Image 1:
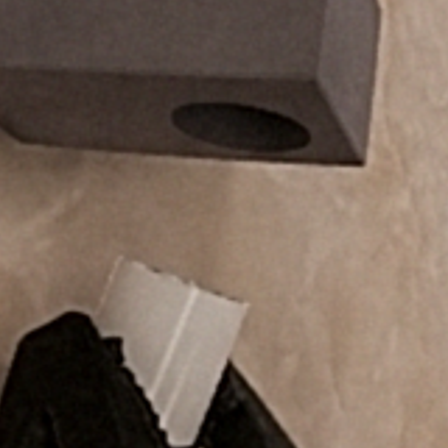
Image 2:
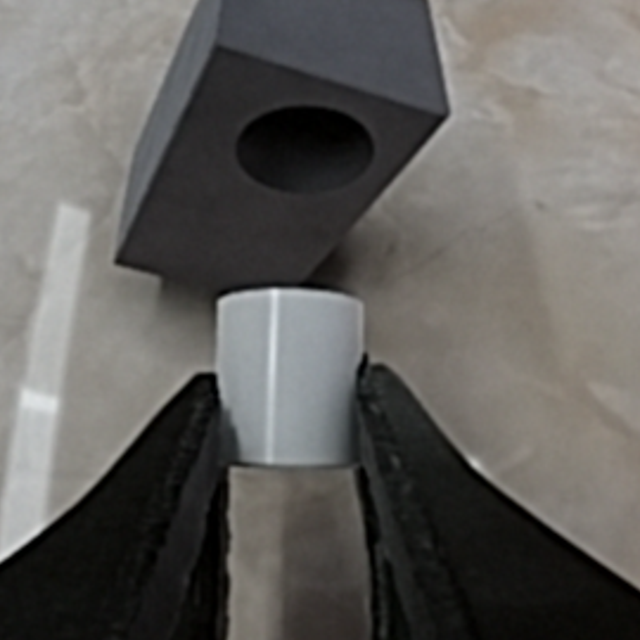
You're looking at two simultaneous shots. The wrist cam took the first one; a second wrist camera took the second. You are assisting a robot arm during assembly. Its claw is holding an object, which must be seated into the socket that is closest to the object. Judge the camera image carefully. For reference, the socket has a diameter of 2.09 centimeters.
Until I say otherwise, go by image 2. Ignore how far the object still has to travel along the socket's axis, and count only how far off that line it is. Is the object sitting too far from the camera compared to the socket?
Yes
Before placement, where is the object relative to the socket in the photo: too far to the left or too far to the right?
It's too far to the left.
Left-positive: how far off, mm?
1.9 mm
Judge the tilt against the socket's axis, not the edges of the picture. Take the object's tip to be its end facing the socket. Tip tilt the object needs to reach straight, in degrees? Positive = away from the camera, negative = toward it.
+15°
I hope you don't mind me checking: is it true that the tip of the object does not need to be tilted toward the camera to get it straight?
Yes
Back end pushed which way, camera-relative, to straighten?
Toward the camera.
